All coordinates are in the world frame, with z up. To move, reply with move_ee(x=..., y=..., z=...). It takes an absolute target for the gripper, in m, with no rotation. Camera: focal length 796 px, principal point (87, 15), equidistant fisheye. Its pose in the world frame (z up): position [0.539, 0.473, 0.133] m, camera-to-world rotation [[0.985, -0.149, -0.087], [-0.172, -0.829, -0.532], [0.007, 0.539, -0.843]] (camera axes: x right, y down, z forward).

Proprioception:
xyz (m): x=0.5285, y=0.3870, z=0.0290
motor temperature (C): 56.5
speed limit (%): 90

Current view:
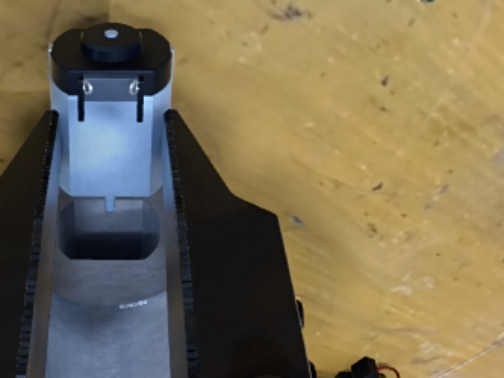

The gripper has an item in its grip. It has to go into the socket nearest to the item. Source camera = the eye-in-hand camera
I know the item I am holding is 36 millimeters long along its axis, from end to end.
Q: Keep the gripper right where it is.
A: move_ee(x=0.5285, y=0.3870, z=0.0290)
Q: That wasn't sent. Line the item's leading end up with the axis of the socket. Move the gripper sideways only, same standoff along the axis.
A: move_ee(x=0.5282, y=0.3870, z=0.0259)
